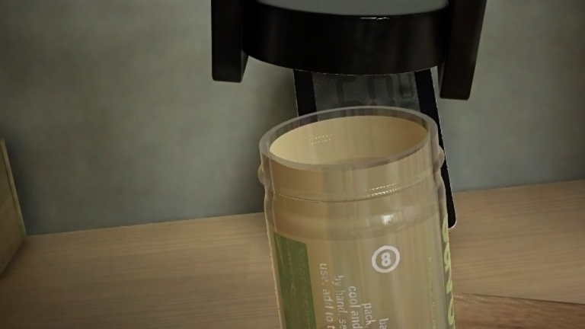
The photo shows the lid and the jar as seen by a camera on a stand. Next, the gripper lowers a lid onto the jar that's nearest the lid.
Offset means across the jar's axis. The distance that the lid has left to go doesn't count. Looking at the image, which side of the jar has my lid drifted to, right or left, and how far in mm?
Right, 1.3 mm

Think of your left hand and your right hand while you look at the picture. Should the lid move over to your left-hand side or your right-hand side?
It should move over to the left-hand side.

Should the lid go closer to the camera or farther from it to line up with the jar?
Farther

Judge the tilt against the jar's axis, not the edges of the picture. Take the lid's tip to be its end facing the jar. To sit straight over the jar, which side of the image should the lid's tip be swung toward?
Right
